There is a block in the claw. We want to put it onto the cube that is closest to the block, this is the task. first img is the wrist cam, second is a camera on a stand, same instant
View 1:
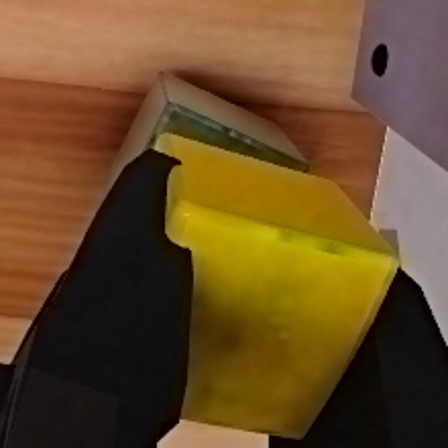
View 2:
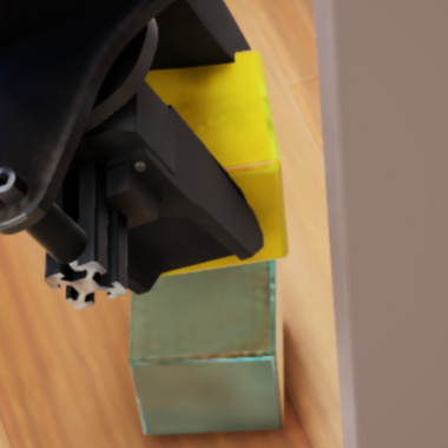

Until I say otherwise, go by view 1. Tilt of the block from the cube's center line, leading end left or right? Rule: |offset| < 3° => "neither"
neither
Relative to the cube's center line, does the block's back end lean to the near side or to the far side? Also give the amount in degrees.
0°
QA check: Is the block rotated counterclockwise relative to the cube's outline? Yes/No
Yes
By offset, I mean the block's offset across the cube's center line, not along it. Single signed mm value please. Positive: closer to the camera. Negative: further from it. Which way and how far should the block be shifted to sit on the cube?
-3.9
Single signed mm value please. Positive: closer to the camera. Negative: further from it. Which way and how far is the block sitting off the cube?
3.9
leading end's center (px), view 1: (219, 240)
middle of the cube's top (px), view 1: (207, 204)
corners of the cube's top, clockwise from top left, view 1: (169, 100), (315, 166), (242, 295), (99, 239)
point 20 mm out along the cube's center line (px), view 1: (224, 249)
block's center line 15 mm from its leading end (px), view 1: (235, 286)
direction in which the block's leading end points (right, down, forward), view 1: [-0.13, -0.15, 0.98]
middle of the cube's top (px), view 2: (202, 296)
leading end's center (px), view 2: (205, 211)
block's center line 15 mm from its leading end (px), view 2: (198, 163)
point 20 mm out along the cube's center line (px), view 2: (193, 237)
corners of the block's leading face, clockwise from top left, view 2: (123, 165), (269, 142), (290, 260), (138, 283)
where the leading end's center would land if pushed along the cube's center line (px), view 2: (215, 283)
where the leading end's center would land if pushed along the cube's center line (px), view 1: (200, 186)
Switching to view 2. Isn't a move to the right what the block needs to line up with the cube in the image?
No
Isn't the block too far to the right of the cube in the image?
Yes
